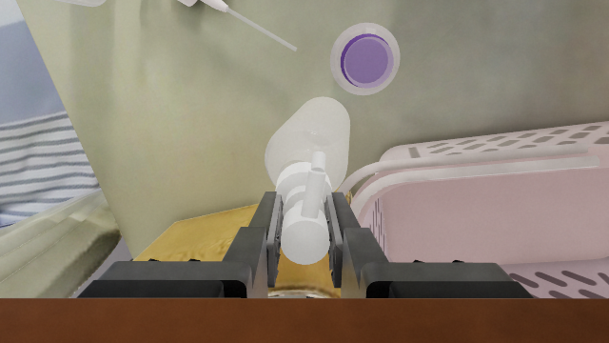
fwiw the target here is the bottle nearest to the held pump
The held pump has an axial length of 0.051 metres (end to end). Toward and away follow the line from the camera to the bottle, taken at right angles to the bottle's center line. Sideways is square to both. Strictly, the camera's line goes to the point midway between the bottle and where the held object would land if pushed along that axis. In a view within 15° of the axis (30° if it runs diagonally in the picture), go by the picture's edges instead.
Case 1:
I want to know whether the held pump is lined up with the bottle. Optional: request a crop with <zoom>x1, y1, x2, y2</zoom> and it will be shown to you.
<zoom>210, 110, 370, 270</zoom>
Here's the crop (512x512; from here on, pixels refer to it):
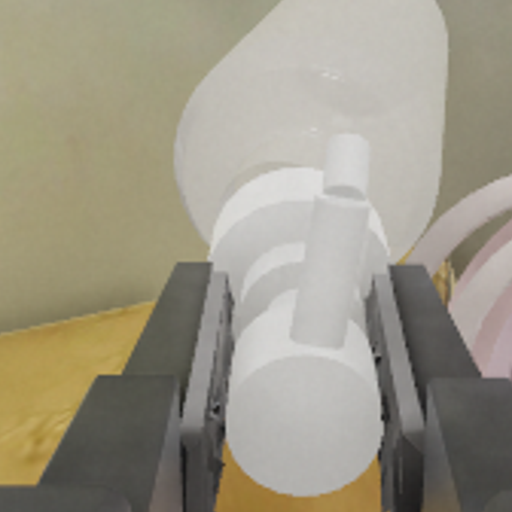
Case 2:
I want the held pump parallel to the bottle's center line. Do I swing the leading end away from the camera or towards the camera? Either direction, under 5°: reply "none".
towards
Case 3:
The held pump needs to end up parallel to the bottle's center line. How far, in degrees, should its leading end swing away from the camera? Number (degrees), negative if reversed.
-7.4
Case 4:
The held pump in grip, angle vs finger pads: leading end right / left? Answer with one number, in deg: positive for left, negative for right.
1.0
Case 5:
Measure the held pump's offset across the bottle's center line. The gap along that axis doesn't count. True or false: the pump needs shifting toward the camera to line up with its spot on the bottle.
True
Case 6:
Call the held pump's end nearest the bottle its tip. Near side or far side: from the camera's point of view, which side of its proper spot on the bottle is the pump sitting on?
Far side
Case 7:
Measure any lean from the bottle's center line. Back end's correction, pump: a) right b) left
b
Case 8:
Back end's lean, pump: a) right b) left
a
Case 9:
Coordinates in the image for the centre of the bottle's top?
x=293, y=193
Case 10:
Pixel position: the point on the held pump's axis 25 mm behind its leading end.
x=303, y=315
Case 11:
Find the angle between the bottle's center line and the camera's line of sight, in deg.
20.8
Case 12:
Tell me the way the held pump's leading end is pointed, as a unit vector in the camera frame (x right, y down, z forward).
[-0.02, -0.26, 0.96]
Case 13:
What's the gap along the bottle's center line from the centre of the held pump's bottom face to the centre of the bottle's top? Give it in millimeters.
18.2 mm
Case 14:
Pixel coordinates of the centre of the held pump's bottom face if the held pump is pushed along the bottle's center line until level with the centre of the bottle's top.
x=314, y=208
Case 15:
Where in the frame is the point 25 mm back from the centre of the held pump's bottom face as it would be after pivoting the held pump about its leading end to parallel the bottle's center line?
x=268, y=328
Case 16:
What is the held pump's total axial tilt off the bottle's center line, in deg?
10.3
